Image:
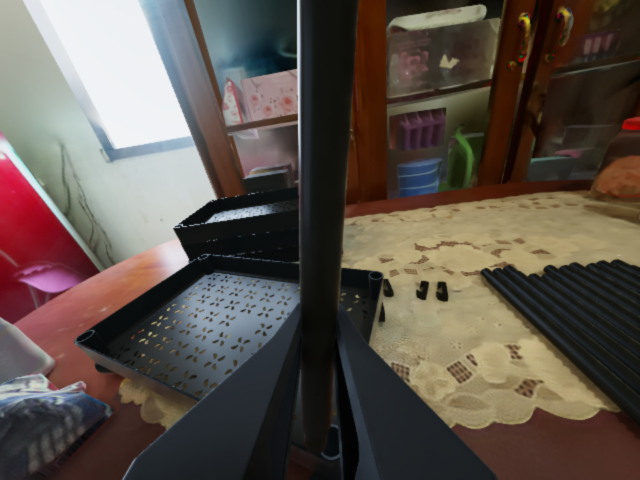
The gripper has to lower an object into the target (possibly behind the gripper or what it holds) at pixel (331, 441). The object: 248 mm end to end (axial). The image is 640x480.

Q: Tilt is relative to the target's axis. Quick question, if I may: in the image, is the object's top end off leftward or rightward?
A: It is off 11° rightward.

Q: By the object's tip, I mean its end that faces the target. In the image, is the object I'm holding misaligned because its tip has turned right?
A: No

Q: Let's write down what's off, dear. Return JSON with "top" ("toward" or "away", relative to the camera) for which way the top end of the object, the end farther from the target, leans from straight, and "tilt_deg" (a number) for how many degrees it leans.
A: {"top": "away", "tilt_deg": 3}

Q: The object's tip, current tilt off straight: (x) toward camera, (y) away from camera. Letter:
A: x

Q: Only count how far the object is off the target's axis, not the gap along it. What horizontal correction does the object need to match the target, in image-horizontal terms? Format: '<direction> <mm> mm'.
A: right 8.8 mm

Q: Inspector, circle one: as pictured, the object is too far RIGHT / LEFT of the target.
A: Left

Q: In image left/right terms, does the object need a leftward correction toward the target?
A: No
